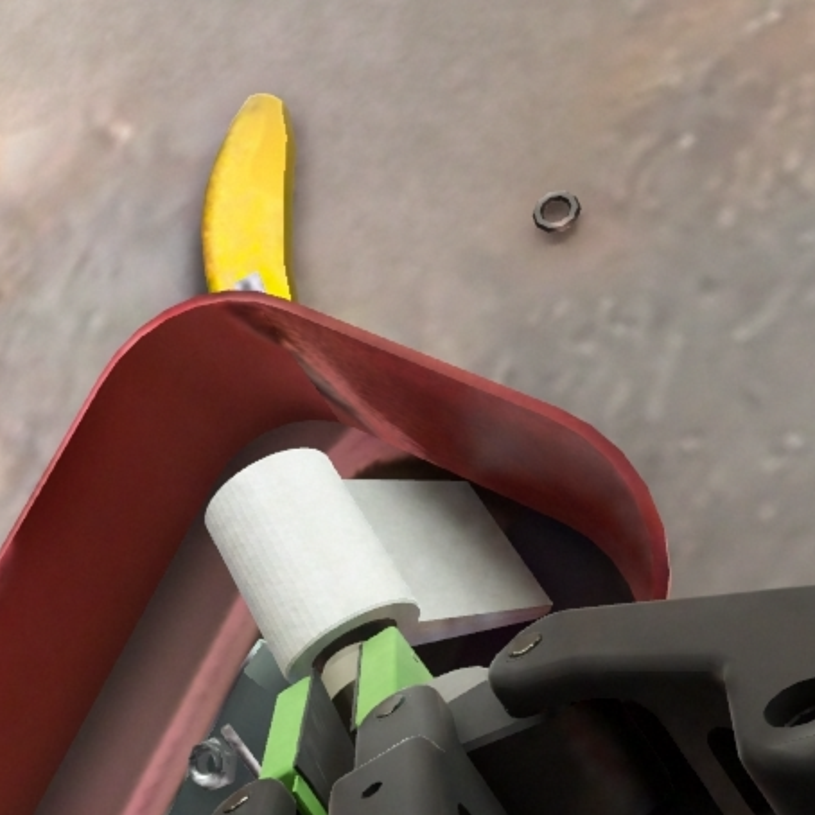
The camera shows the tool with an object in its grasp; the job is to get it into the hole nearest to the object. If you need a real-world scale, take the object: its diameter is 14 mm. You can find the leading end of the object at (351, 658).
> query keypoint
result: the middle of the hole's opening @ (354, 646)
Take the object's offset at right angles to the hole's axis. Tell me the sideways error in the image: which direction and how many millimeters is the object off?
Left, 1.6 mm

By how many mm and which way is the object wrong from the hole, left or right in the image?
1.6 mm left

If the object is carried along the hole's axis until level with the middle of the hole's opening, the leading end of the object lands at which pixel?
(344, 647)

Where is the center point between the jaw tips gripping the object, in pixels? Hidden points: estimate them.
(376, 711)

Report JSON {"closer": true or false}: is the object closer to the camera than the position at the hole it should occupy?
{"closer": true}

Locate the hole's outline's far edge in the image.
(361, 658)

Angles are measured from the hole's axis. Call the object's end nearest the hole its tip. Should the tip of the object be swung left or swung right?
It should be swung left.

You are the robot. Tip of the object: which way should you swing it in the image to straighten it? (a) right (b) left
b

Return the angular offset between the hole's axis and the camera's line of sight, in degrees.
71

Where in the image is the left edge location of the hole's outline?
(317, 667)

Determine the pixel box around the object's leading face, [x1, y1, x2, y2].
[317, 636, 384, 679]

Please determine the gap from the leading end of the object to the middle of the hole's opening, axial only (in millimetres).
2.4

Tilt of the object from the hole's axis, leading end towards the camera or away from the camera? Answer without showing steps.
Away

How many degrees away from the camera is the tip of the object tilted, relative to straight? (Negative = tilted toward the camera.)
6°

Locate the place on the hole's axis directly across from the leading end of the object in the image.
(361, 657)
